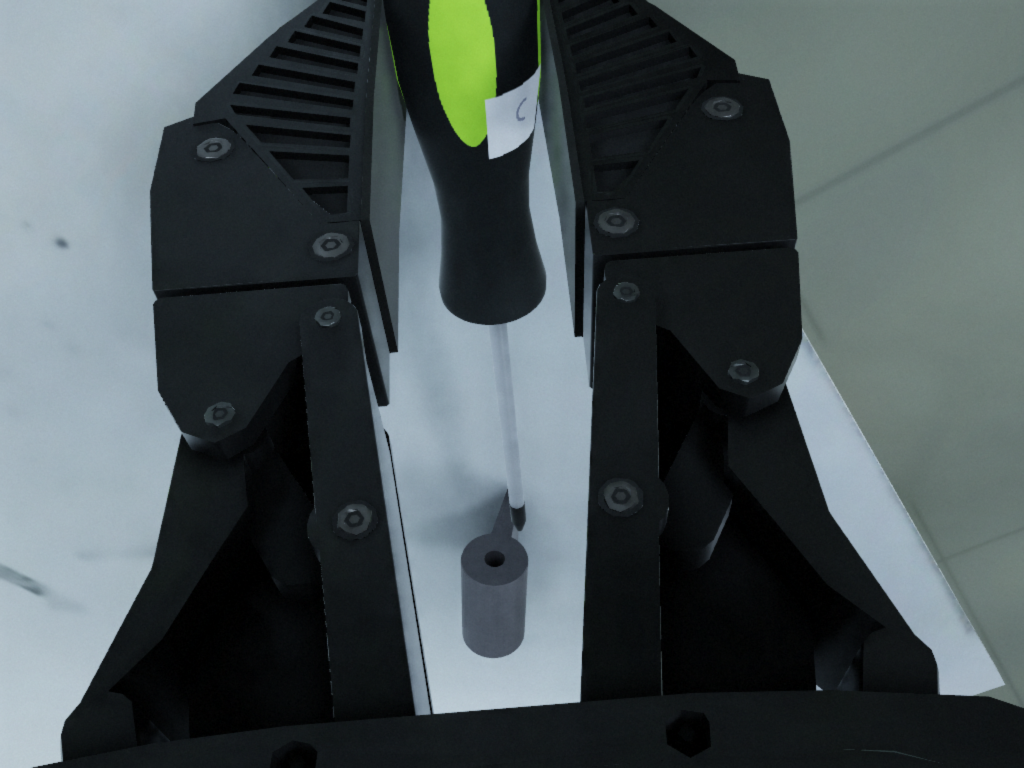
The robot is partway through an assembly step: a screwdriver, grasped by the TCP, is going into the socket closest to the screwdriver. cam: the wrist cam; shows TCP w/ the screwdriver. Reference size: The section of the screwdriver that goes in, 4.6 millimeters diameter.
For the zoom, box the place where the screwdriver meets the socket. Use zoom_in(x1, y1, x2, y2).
zoom_in(410, 420, 590, 600)
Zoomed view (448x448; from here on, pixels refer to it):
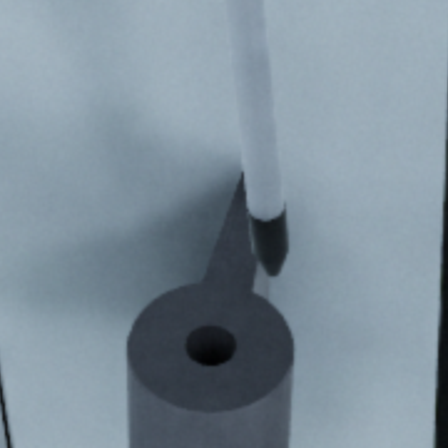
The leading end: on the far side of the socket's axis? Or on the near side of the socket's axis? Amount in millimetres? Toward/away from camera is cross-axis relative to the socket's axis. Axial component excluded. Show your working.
Leading end at (273, 272), socket at (210, 345)
Gap along the axis ≈ 16.5 mm
Pushed straight in, it lands at (269, 358)
Its miss has a component of 11.1 px to the near side
Scale that way ≈ 6.16 px/mm
Offset = 11.1 / 6.16 = 1.8 mm
=> Near side, 1.8 mm
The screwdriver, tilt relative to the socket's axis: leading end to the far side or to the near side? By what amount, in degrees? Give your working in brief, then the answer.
If it were straight, the screwdriver would be seen about 41° from end-on
It's seen about 32° from end-on
Its back end leans 41 - 32 = 9° to the near side, so its leading end points to the far side
=> Far side, 9°
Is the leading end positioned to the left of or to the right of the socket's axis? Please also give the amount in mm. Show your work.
Leading end at (273, 272), socket at (210, 345)
Gap along the axis ≈ 16.5 mm
Pushed straight in, it lands at (269, 358)
Its miss has a component of 59.5 px right
Scale that way ≈ 7.81 px/mm
Offset = 59.5 / 7.81 = 7.6 mm
=> Right, 7.6 mm
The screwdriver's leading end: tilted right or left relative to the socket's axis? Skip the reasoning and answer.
Right
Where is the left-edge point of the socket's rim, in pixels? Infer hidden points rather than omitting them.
(184, 344)
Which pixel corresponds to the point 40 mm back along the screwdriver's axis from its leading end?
(252, 78)
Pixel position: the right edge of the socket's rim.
(236, 346)
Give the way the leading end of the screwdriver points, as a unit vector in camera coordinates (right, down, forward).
[0.06, 0.65, 0.75]
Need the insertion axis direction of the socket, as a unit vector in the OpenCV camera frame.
[-0.02, 0.77, 0.64]
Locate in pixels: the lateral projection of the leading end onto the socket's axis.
(212, 259)
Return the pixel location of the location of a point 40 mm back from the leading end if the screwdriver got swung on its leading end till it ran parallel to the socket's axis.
(283, 34)
